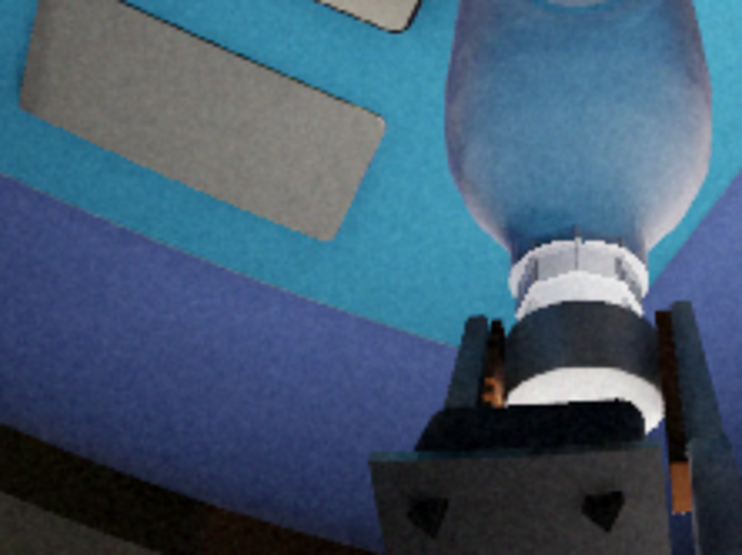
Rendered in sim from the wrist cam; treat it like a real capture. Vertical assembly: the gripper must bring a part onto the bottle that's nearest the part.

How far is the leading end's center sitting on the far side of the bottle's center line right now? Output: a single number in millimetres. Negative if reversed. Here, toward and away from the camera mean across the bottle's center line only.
+3
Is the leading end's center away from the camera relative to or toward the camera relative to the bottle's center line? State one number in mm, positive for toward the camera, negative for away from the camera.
-3
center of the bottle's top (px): [579, 314]
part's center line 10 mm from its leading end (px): [583, 386]
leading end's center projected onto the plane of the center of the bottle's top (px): [582, 324]
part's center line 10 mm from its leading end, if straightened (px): [583, 385]
